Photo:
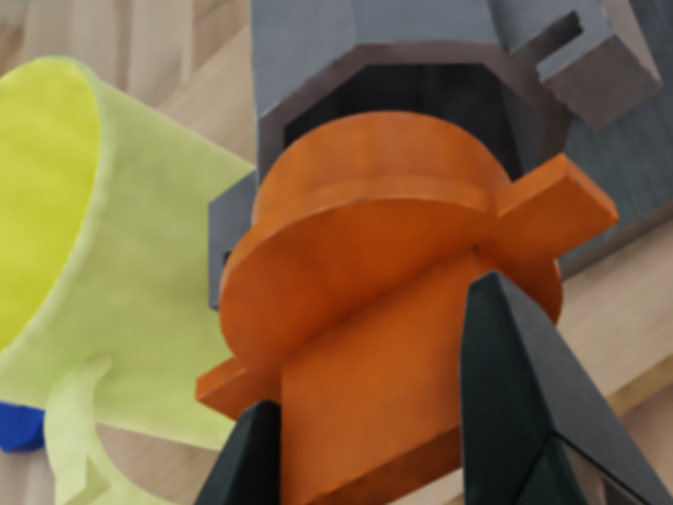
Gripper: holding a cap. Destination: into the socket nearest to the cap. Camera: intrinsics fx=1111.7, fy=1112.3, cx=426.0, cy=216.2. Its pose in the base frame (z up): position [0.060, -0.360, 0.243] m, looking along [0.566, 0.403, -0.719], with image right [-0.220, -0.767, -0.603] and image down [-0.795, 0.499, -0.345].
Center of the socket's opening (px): [413, 163]
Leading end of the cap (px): [384, 202]
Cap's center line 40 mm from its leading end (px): [401, 432]
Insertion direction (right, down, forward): [-0.13, -0.74, 0.66]
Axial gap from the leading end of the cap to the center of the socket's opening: 9.7 mm
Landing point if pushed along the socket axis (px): [377, 155]
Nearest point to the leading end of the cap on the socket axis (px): [421, 209]
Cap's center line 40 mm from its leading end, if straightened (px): [419, 437]
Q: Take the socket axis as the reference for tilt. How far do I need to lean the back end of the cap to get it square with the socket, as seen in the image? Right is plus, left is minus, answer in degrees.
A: 3°
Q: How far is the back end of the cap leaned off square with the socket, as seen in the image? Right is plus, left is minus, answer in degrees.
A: -3°
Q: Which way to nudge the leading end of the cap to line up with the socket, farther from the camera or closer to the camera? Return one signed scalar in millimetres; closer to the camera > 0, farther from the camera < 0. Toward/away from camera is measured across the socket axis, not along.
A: -2.9
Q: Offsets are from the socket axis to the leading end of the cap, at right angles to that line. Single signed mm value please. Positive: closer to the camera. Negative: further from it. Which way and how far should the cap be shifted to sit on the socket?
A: -2.9
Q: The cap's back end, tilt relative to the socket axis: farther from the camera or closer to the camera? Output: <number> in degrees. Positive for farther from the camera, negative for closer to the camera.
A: -2
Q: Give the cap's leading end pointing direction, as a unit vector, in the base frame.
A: [0.98, -0.02, -0.20]
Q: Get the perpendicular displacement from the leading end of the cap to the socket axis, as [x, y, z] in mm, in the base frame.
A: [-0.8, -2.8, -5.3]
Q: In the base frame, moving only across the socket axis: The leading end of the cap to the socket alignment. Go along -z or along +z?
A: -z
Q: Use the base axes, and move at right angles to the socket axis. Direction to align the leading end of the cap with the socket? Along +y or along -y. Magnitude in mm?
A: -y, 2.8 mm
